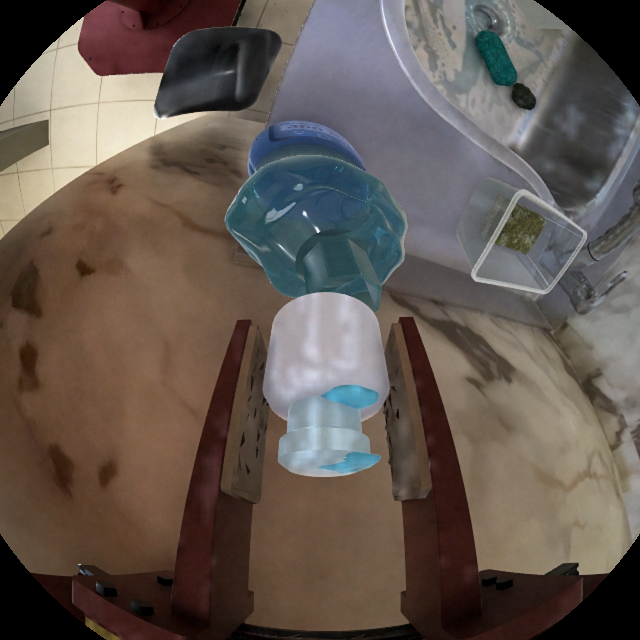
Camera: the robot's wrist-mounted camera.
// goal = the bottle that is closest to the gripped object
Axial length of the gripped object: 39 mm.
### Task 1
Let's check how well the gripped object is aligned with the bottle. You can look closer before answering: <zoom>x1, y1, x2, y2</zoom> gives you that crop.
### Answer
<zoom>170, 200, 500, 530</zoom>
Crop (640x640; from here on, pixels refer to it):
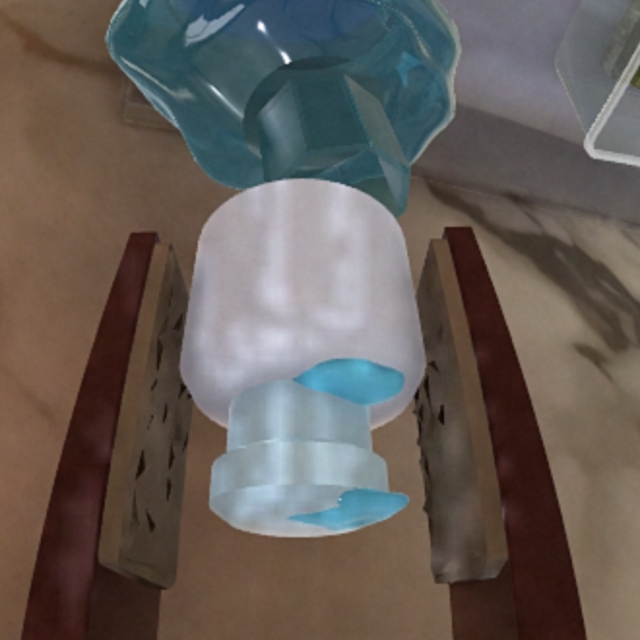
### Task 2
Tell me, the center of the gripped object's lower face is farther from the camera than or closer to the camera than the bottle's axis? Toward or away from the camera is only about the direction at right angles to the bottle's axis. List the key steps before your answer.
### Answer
Leading end at (301,260), bottle at (339,201)
Gap along the axis ≈ 12.0 mm
Pushed straight on, it lands at (291,203)
Its miss has a component of 8.6 px closer to the camera
Scale that way ≈ 4.18 px/mm
Offset = 8.6 / 4.18 = 2.1 mm
=> Closer
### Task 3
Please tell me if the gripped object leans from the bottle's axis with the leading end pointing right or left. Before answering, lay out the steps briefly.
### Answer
Leading end at (301,260)
30 mm back along its center line: (303,453)
If it were straight, that would be at (337,457)
The difference has a component of 30.2 px left
At about 8.59 px/mm, that's 30.2 / 8.59 = 3.5 mm
Its rear end leans asin(3.5 / 30) = 7° that way, so its leading end points right
=> Right
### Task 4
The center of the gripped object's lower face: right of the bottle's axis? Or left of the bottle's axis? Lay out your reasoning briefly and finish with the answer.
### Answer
Leading end at (301,260), bottle at (339,201)
Gap along the axis ≈ 12.0 mm
Pushed straight on, it lands at (291,203)
Its miss has a component of 48.1 px left
Scale that way ≈ 6.06 px/mm
Offset = 48.1 / 6.06 = 7.9 mm
=> Left
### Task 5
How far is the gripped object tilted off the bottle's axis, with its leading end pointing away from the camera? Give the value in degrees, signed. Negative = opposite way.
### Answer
+6
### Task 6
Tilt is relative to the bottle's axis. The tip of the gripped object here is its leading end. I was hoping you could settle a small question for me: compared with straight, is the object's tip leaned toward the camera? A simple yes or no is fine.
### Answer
No
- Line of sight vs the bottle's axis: 47 deg
